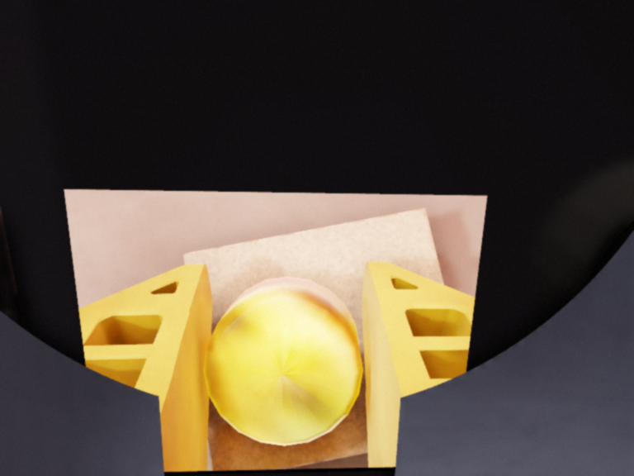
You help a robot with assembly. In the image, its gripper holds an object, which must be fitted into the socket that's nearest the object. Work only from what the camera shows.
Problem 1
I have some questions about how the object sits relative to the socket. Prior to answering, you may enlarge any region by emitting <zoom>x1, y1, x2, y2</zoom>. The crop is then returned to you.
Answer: <zoom>200, 200, 440, 440</zoom>
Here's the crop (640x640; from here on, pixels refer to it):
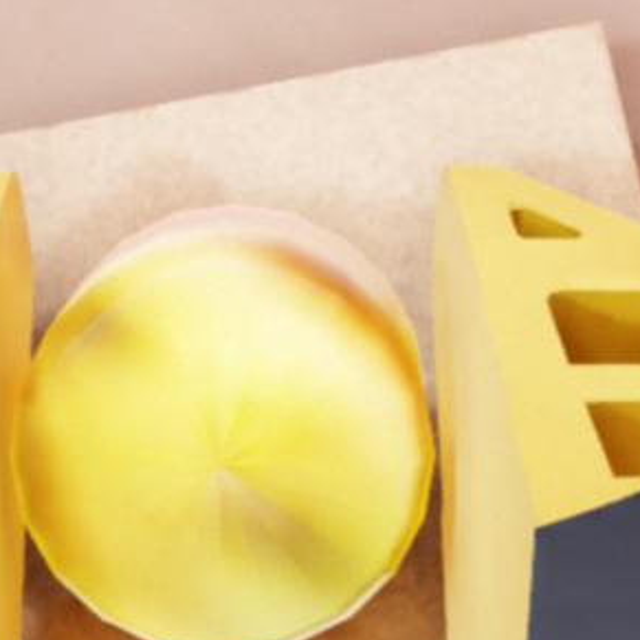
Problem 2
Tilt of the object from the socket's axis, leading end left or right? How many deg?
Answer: 1° left
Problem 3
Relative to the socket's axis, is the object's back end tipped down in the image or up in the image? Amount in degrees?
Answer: 20° down
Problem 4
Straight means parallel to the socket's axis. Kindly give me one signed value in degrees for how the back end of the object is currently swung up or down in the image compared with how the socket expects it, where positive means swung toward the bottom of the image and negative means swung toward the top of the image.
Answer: +20°
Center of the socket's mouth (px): (244,387)
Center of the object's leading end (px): (236,387)
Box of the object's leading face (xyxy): [54, 206, 419, 561]
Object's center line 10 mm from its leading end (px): (226,430)
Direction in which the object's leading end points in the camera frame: [0.02, -0.13, 0.99]
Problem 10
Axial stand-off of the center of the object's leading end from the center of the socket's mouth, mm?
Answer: Can't tell exactly when looking along the axis: probably 1 to 15 mm. A side view would help.
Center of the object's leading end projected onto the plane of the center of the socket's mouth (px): (243,389)
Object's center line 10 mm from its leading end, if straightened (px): (225,383)
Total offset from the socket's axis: 0.2 mm
